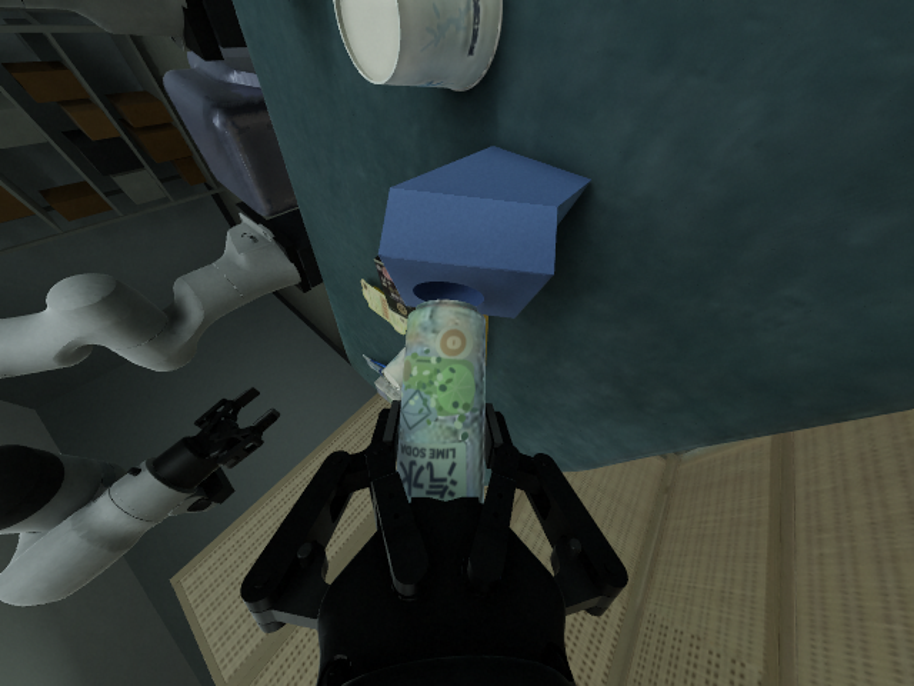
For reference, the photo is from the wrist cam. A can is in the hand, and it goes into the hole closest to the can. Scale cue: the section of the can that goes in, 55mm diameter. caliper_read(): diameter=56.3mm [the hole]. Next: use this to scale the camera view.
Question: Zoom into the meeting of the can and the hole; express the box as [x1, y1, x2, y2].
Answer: [240, 160, 620, 540]
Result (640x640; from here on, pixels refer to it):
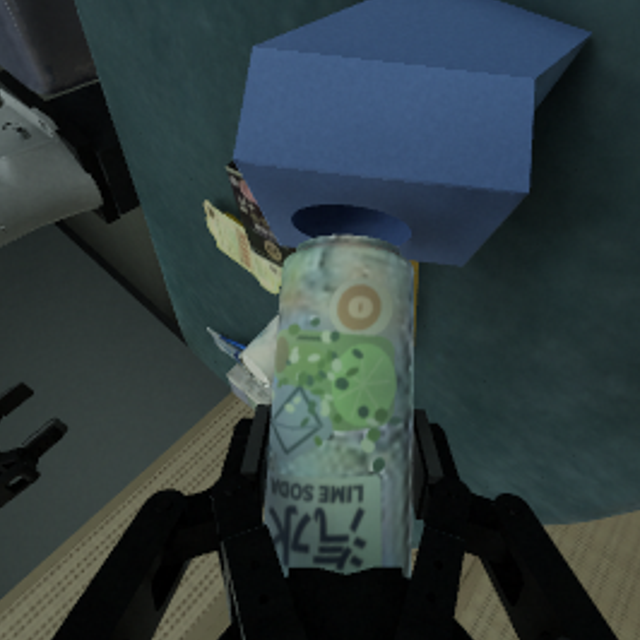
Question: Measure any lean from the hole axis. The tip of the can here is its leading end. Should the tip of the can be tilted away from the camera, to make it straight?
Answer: No
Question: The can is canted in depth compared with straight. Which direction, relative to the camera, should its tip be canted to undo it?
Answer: Toward the camera
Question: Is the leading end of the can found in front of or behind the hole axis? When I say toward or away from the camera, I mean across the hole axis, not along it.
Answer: In front
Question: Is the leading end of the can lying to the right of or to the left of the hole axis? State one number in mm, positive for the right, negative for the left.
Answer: 0.4
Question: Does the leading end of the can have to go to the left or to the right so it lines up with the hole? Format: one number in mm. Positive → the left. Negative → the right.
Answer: 0.4
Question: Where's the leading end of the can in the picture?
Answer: (349,252)
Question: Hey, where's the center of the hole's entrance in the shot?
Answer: (351,229)
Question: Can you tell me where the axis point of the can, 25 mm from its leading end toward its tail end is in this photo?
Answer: (347,310)
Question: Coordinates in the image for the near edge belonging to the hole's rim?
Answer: (354,205)
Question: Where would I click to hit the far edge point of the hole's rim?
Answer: (349,247)
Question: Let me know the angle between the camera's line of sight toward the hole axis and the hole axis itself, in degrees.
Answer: 70.3
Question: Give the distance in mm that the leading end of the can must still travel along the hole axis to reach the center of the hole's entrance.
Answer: 16.5 mm
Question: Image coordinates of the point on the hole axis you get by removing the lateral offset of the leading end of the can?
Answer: (347,263)
